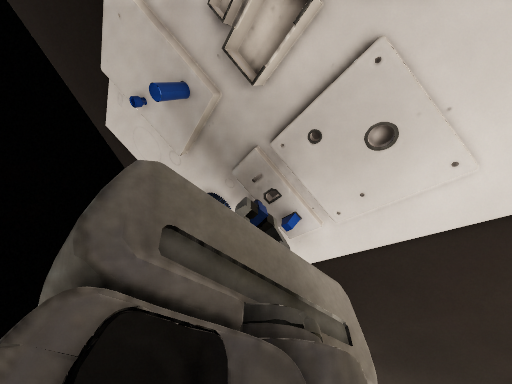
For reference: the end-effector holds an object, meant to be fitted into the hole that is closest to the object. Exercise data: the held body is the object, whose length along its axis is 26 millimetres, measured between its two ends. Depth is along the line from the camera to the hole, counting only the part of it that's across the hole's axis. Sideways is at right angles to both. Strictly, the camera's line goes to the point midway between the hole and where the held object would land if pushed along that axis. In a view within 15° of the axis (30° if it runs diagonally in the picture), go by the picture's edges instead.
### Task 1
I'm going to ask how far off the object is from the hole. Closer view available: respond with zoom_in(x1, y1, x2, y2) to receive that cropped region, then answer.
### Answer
zoom_in(200, 150, 300, 250)
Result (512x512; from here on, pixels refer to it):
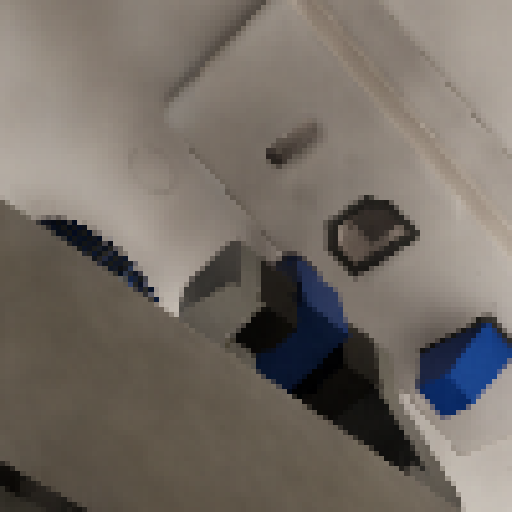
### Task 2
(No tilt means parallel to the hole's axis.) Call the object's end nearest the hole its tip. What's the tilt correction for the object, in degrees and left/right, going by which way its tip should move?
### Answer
24° right
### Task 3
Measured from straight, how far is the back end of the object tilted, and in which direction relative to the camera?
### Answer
22°, toward the camera
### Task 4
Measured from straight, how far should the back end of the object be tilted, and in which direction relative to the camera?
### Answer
22°, away from the camera
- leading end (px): (277, 283)
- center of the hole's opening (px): (366, 234)
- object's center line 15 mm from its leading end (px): (284, 322)
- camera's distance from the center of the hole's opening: 21.4 cm
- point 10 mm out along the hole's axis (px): (348, 256)
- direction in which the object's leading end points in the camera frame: [-0.09, -0.45, 0.89]
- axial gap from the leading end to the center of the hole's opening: 26 mm
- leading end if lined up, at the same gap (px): (317, 295)
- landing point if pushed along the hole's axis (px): (329, 223)
